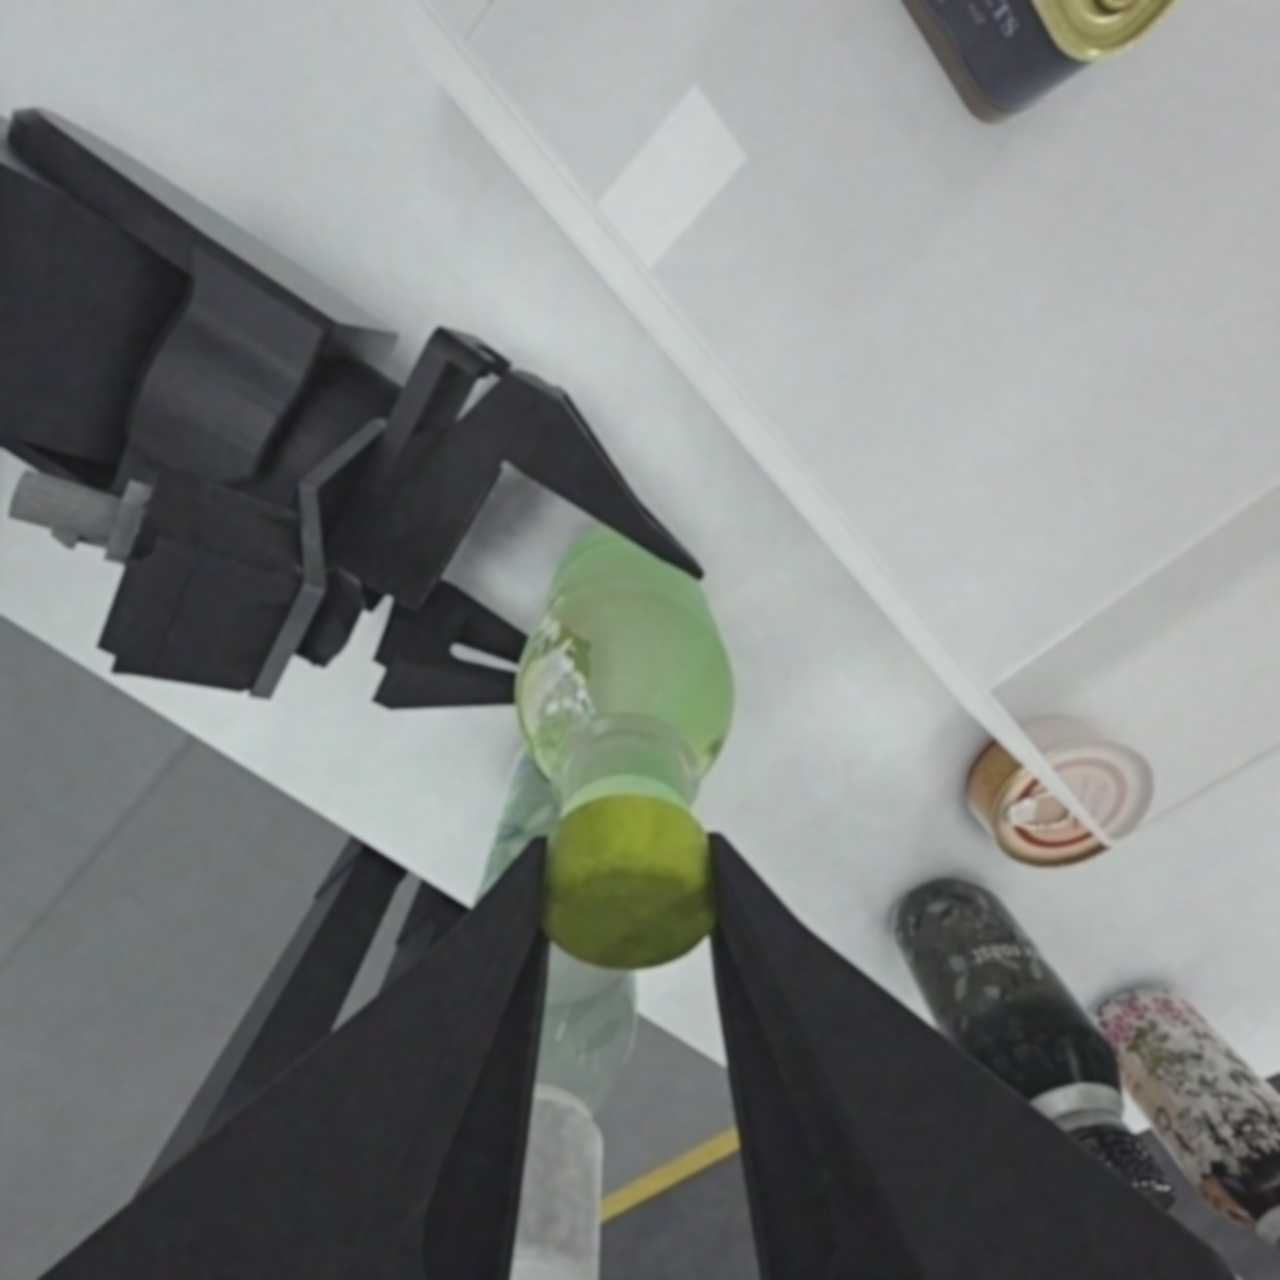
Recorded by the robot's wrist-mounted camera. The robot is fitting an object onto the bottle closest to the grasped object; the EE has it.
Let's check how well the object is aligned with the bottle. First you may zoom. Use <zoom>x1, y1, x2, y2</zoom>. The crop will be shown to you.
<zoom>480, 730, 750, 1000</zoom>
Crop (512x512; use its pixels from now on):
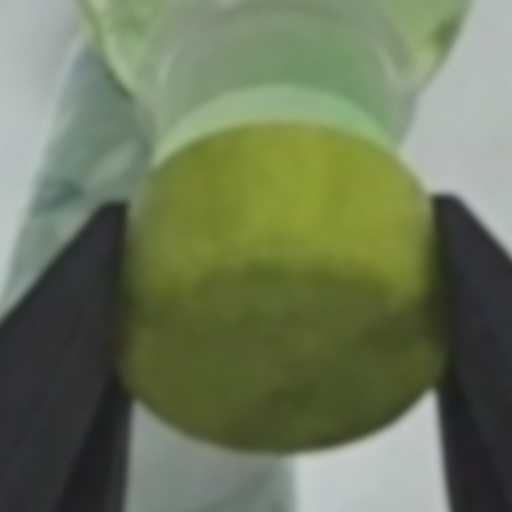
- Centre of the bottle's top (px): x=277, y=190
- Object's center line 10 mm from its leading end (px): x=281, y=326
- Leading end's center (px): x=281, y=234

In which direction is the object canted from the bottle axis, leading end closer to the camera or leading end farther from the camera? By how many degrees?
Closer, 6 deg

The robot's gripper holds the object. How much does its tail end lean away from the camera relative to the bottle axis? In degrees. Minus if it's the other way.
6
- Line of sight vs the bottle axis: 42 deg
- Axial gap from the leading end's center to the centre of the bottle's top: 4.3 mm

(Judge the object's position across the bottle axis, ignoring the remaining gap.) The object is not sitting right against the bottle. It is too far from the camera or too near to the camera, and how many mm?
Too far from the camera, by 1.7 mm.

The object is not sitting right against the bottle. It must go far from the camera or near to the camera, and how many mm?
Near to the camera, by 1.7 mm.

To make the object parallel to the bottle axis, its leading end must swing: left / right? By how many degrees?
Left, 1 deg
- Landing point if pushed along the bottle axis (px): x=280, y=203
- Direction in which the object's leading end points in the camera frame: [-0.02, -0.49, 0.87]
